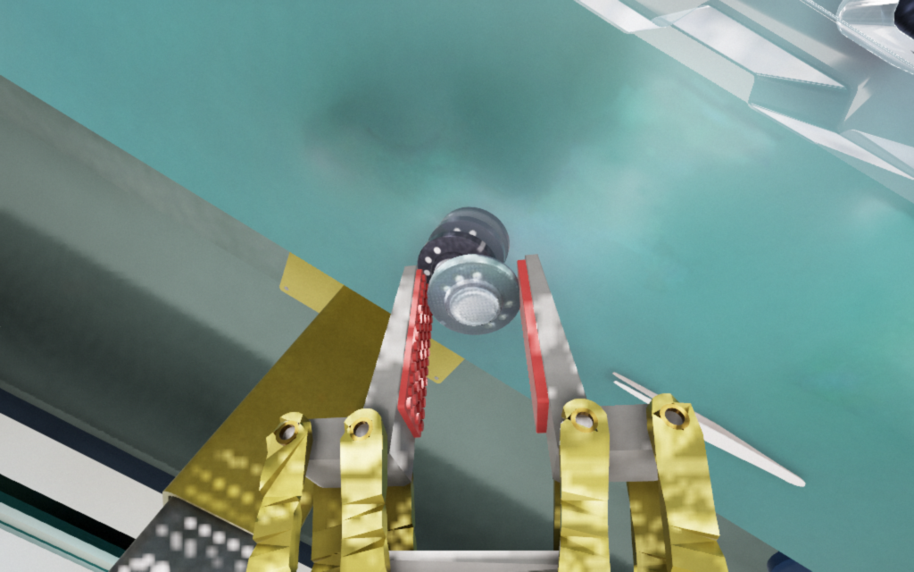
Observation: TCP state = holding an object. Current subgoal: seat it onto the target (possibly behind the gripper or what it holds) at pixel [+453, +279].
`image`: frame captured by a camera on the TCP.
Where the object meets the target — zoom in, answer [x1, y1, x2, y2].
[390, 180, 570, 360]
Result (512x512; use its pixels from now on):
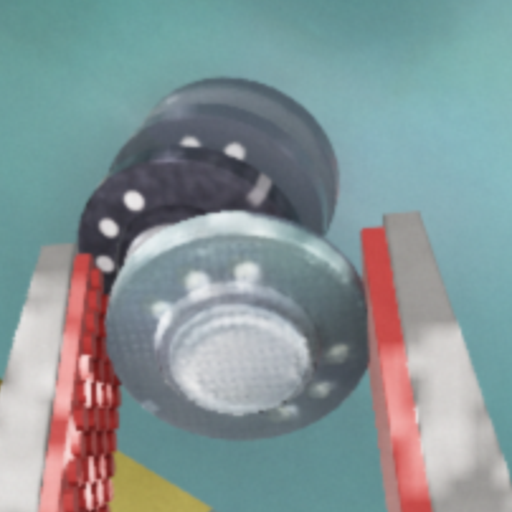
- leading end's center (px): [238, 321]
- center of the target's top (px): [179, 282]
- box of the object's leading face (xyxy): [109, 210, 370, 417]
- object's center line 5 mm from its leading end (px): [237, 344]
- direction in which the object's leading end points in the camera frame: [0.06, -0.59, 0.80]

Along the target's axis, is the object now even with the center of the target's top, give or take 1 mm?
no
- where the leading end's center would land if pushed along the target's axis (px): [253, 280]

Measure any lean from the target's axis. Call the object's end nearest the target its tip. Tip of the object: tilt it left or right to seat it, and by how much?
Right by 11.0°

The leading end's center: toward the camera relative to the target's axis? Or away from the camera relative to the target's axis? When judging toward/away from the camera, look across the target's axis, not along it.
toward

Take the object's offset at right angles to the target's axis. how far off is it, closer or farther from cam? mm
closer, 5.7 mm

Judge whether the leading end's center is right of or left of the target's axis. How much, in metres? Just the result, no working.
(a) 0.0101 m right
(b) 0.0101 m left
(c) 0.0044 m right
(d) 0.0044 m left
a

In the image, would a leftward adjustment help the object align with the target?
Yes
